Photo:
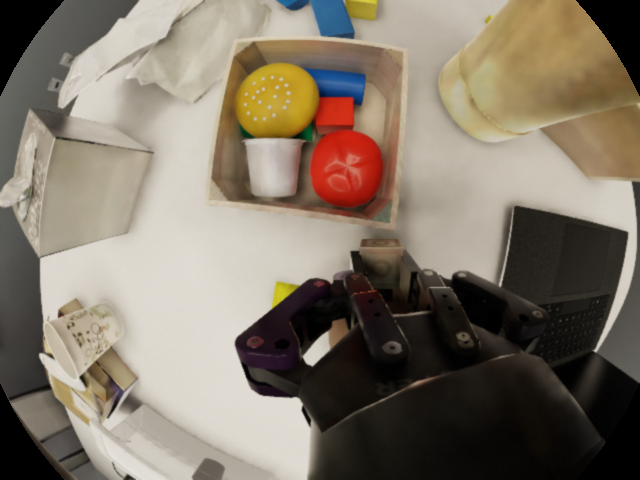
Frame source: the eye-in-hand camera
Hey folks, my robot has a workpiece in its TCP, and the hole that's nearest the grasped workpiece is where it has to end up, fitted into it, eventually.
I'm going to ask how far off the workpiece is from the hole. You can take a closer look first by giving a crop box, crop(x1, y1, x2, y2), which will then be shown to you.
crop(340, 210, 440, 310)
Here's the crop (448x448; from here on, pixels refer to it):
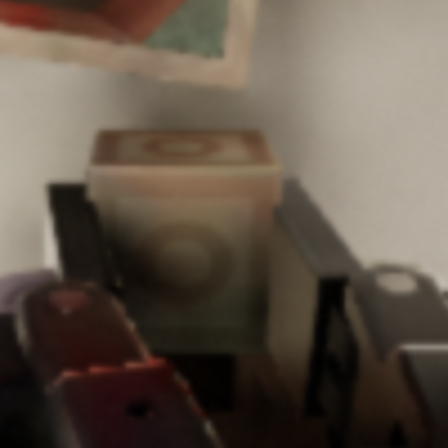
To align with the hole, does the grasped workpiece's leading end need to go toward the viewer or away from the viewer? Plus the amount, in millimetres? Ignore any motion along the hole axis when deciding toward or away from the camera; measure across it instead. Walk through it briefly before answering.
Leading end at (178, 319), hole at (161, 374)
Gap along the axis ≈ 6.4 mm
Pushed straight in, it lands at (177, 356)
Its miss has a component of 19.0 px away from the viewer
Scale that way ≈ 2.36 px/mm
Offset = 19.0 / 2.36 = 8.1 mm
=> 8.1 mm toward
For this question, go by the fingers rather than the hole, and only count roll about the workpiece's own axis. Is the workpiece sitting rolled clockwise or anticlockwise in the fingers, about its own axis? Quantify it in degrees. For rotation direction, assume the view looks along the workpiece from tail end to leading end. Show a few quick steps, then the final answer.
Across its leading end, its midline runs from (91, 318) to (266, 320)
Square in the fingers, that would run from (91, 323) to (263, 315)
So it's rolled about 9° clockwise
=> 9 deg clockwise
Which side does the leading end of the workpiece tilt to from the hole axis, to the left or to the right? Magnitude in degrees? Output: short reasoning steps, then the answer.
Leading end at (178, 319)
20 mm back along its center line: (181, 202)
If it were straight, that would be at (181, 201)
The difference has a component of 0.4 px to the right
At about 6.22 px/mm, that's 0.4 / 6.22 = 0.1 mm
Its tail end leans asin(0.1 / 20) = 0° that way
=> 0 deg
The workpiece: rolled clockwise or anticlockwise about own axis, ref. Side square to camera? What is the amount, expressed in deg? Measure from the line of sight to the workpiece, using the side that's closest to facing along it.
2 deg anticlockwise
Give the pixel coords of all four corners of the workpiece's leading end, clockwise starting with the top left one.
(96, 289), (258, 290), (274, 354), (85, 352)
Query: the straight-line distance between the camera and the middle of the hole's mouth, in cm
17.5 cm
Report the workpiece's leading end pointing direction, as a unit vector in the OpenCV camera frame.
[0.04, 0.98, 0.19]
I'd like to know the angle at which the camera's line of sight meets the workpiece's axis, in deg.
69
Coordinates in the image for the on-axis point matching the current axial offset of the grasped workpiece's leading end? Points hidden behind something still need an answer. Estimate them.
(163, 337)
